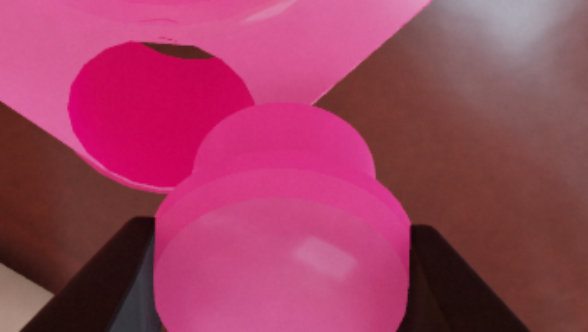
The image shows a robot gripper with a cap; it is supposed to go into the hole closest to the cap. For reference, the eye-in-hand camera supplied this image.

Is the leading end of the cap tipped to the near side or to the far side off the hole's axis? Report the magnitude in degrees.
Far side, 0.6 degrees

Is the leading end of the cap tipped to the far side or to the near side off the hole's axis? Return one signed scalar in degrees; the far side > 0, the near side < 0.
0.6

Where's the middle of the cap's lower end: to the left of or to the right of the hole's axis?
Right

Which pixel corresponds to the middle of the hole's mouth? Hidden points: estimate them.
(162, 115)

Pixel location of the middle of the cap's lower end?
(284, 176)

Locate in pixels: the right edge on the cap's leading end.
(373, 186)

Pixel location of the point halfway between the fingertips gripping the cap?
(281, 263)

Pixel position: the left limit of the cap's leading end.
(193, 165)

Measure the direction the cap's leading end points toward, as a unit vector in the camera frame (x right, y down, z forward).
[0.02, -0.56, 0.83]

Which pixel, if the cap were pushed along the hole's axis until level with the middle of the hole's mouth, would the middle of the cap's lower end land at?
(286, 131)

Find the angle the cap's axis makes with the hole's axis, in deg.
0.8 degrees
